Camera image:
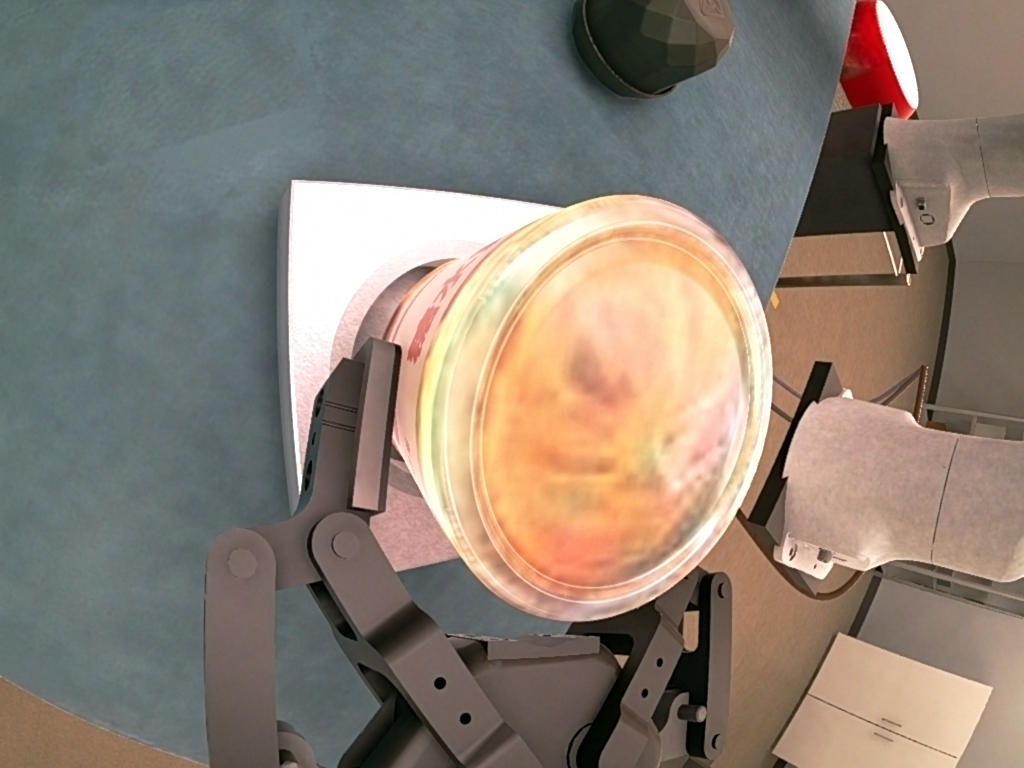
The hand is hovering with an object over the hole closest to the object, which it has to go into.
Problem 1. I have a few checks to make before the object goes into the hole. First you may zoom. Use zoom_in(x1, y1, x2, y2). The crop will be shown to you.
zoom_in(200, 60, 730, 590)
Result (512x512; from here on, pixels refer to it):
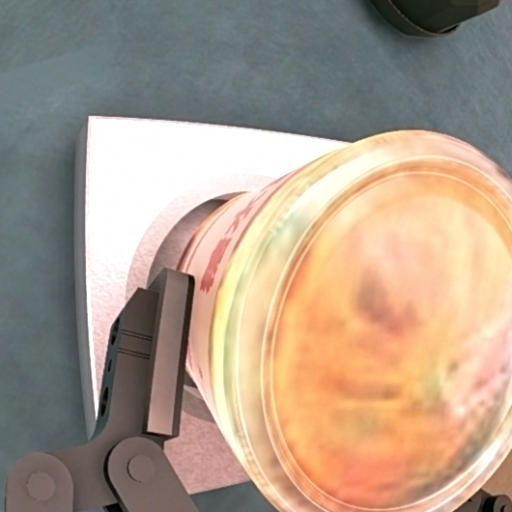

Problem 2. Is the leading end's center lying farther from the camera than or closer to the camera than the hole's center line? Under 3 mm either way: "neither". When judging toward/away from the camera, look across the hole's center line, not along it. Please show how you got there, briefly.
Leading end at (283, 304), hole at (252, 301)
Gap along the axis ≈ 36.8 mm
Pushed straight in, it lands at (235, 296)
Its miss has a component of 17.4 px closer to the camera
Scale that way ≈ 2.35 px/mm
Offset = 17.4 / 2.35 = 7.4 mm
Answer: Closer

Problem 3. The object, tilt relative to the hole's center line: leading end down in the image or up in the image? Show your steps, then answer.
Leading end at (283, 304)
50 mm back along its center line: (381, 334)
If it were straight, that would be at (392, 323)
The difference has a component of 13.0 px down in the image
At about 4.34 px/mm, that's 13.0 / 4.34 = 3.0 mm
Its rear end leans asin(3.0 / 50) = 3° that way, so its leading end points up in the image
Answer: Up

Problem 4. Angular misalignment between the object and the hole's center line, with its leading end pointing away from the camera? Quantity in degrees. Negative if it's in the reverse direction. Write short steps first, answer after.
If it were straight, the object would be seen about 31° from end-on
It's seen about 28° from end-on
Its rear end leans 31 - 28 = 3° closer to the camera, so its leading end points farther from the camera
Answer: 3

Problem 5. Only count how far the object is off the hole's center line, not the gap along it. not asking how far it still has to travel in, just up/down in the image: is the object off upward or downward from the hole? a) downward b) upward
b

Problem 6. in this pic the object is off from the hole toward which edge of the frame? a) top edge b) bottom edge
a

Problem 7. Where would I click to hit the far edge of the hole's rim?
(338, 316)

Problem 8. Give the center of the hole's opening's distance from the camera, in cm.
19.2 cm

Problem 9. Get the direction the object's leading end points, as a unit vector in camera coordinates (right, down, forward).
[-0.48, -0.15, 0.87]

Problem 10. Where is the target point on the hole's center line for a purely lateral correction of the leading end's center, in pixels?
(303, 310)
